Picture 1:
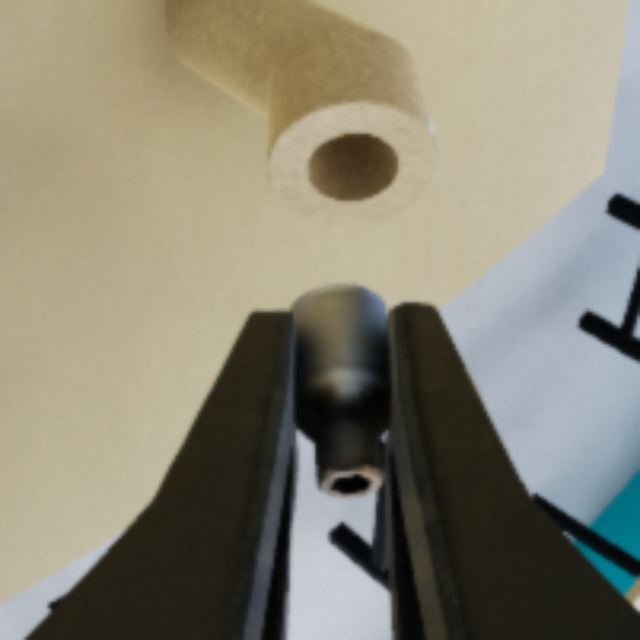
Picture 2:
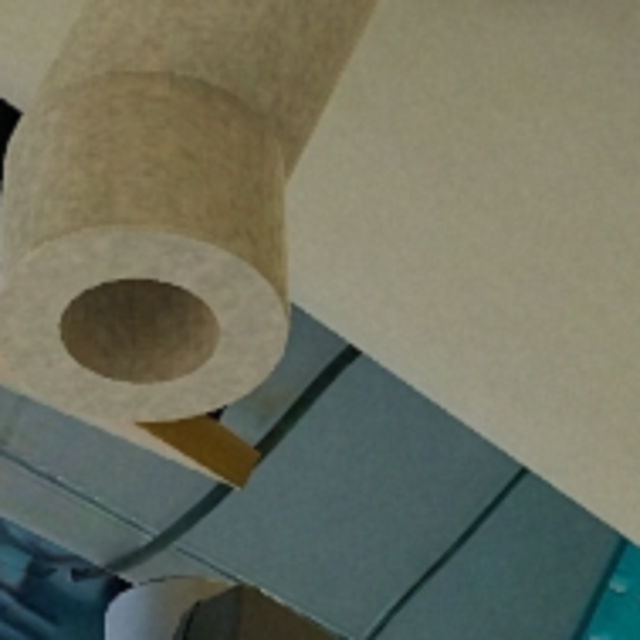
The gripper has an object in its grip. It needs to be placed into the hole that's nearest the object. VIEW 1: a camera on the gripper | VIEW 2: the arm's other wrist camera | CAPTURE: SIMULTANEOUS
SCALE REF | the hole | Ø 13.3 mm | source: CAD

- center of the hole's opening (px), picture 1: (353, 168)
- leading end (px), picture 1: (336, 312)
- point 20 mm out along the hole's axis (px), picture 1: (365, 276)
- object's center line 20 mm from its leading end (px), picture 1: (349, 457)
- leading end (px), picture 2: (188, 612)
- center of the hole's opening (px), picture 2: (139, 333)
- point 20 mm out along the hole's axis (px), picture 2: (133, 540)
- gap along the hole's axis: 0.0269 m
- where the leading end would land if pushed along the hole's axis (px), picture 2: (190, 323)
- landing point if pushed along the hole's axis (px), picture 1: (324, 160)
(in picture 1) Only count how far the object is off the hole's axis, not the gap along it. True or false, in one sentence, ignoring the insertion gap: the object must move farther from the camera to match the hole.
True, it must move farther from the camera.
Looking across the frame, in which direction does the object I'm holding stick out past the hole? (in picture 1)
To the left.
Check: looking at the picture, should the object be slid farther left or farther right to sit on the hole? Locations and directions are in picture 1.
Farther right
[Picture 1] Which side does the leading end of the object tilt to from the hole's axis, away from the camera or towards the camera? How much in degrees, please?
away, 1°
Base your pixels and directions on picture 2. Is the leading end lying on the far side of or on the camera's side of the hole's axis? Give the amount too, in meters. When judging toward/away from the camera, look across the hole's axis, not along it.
camera's side, 0.0013 m
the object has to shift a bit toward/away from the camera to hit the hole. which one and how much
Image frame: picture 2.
away, 1.3 mm
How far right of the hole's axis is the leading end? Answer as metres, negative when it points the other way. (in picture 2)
0.0041
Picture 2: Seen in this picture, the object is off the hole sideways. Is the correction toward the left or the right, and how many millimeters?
Toward the left, 4.1 mm
